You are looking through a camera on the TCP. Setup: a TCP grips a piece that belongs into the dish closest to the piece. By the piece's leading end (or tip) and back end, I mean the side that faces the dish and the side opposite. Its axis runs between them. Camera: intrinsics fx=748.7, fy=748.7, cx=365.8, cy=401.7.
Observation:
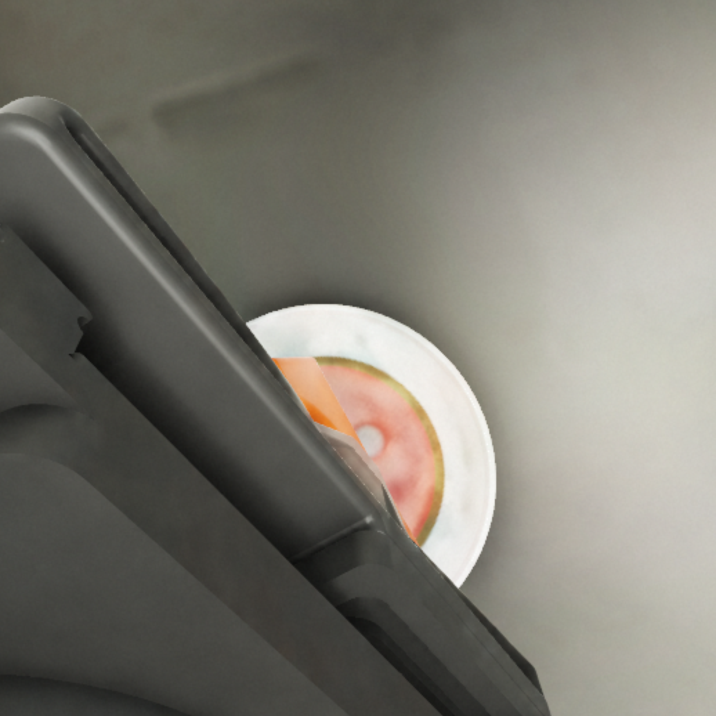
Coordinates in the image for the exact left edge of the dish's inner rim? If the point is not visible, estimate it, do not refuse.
x=162, y=475

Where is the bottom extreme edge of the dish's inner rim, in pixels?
x=319, y=643

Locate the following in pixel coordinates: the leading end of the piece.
x=323, y=490

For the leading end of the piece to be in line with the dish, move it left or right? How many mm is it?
Left, 1.8 mm

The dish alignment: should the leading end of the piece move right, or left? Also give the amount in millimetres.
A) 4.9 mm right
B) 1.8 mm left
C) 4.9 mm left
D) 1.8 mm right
B

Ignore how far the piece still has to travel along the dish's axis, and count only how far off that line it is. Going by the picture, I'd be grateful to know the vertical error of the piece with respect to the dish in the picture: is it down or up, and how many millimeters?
Down, 2.8 mm

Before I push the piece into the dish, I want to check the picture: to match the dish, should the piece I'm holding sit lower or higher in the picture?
higher

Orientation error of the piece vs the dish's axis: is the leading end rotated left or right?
Right

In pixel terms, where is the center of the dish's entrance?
x=319, y=477

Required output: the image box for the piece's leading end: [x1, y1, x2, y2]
[218, 354, 435, 623]

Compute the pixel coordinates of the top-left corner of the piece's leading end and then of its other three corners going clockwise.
x=218, y=412, x=314, y=354, x=435, y=572, x=333, y=623

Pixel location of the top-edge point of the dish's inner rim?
x=319, y=311

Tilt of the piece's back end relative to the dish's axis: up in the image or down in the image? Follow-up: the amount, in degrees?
Down, 4°

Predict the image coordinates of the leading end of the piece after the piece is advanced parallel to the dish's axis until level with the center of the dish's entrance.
x=326, y=489
